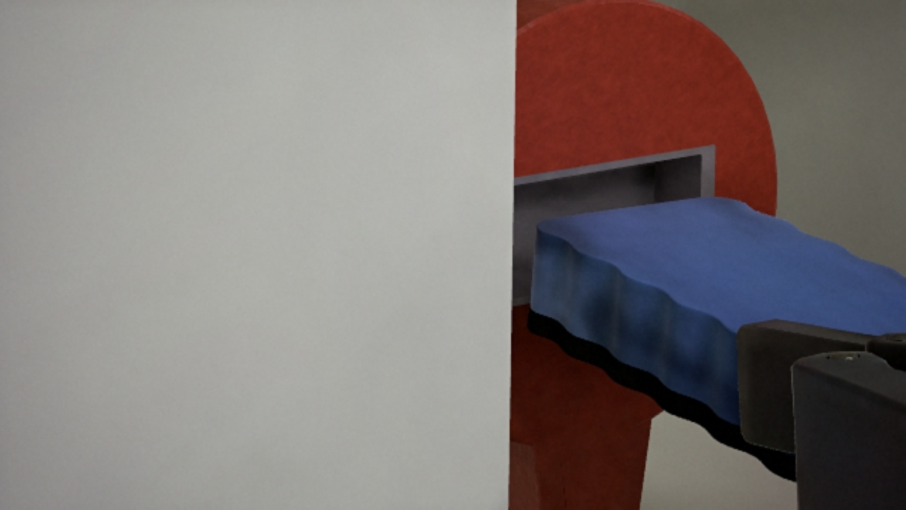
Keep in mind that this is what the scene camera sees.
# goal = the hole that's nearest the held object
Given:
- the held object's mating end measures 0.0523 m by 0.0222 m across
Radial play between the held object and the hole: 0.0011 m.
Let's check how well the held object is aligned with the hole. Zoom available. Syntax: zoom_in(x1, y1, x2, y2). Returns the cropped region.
zoom_in(416, 20, 906, 510)
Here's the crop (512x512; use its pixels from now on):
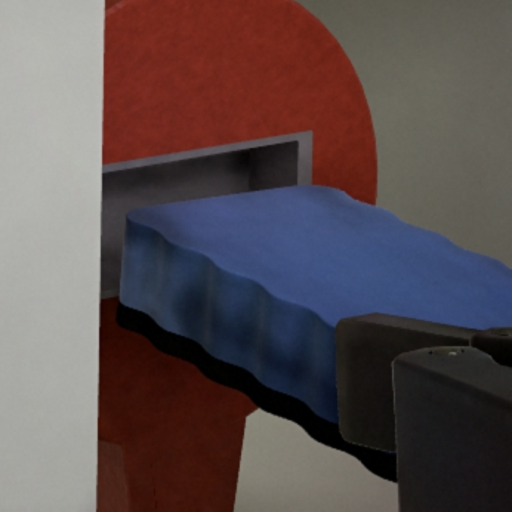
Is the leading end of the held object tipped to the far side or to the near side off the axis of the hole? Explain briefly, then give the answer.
If it were straight, the held object would be seen about 39° from end-on
It's seen about 41° from end-on
Its tail end leans 41 - 39 = 2° to the far side, so its leading end points to the near side
So: near side
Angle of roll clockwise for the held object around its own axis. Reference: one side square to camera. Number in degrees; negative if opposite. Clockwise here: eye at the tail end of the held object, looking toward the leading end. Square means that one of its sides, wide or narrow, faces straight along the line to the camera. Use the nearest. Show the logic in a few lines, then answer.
Across its leading end, its midline runs from (207, 300) to (216, 194)
Square to the camera, that would run from (186, 297) to (237, 198)
So it's rolled about 29° counterclockwise
So: -29
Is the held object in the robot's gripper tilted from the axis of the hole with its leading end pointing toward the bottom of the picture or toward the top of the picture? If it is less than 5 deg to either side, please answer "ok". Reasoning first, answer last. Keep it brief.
Leading end at (211, 247)
30 mm back along its center line: (303, 294)
If it were straight, that would be at (302, 285)
The difference has a component of 7.9 px toward the bottom of the picture
At about 5.23 px/mm, that's 7.9 / 5.23 = 1.5 mm
Its tail end leans asin(1.5 / 30) = 3° that way, so its leading end points toward the top of the picture
So: ok
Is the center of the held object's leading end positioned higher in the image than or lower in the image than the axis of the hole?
lower
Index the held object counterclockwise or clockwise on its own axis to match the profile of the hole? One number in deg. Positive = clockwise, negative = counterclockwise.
-2
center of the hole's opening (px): (189, 216)
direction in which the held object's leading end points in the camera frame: [-0.53, -0.30, 0.79]
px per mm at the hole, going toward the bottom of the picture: 4.9
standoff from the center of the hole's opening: 9.0 mm
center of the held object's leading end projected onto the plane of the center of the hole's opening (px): (186, 237)
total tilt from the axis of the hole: 3 deg
